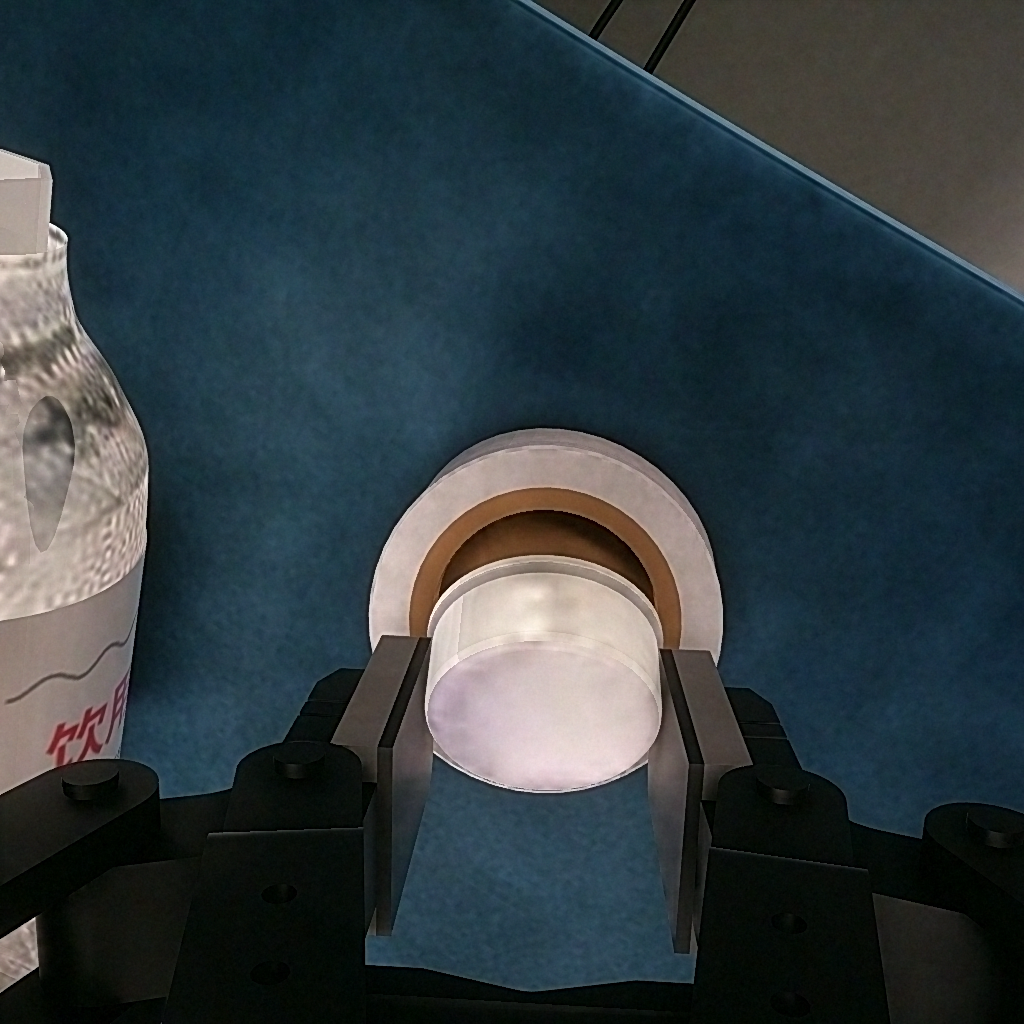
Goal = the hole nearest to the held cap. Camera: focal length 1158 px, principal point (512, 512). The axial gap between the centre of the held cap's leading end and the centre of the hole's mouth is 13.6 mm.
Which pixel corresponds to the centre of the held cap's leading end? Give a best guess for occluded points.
(544, 640)
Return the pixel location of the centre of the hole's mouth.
(544, 623)
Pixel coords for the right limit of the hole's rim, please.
(659, 624)
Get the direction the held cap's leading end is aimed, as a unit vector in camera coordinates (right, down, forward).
[0.05, -0.65, 0.76]
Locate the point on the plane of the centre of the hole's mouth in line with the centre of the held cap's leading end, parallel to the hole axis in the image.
(546, 618)
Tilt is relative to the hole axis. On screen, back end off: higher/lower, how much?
Lower, 34°
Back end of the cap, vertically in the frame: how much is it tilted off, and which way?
34°, down
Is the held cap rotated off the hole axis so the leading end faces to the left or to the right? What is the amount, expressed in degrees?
0 degrees
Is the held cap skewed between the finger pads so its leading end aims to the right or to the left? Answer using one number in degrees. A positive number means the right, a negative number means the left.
0
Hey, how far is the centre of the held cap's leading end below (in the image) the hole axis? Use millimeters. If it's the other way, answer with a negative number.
-0.6
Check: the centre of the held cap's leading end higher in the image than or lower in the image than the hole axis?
higher
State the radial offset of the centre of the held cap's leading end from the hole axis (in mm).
0.7
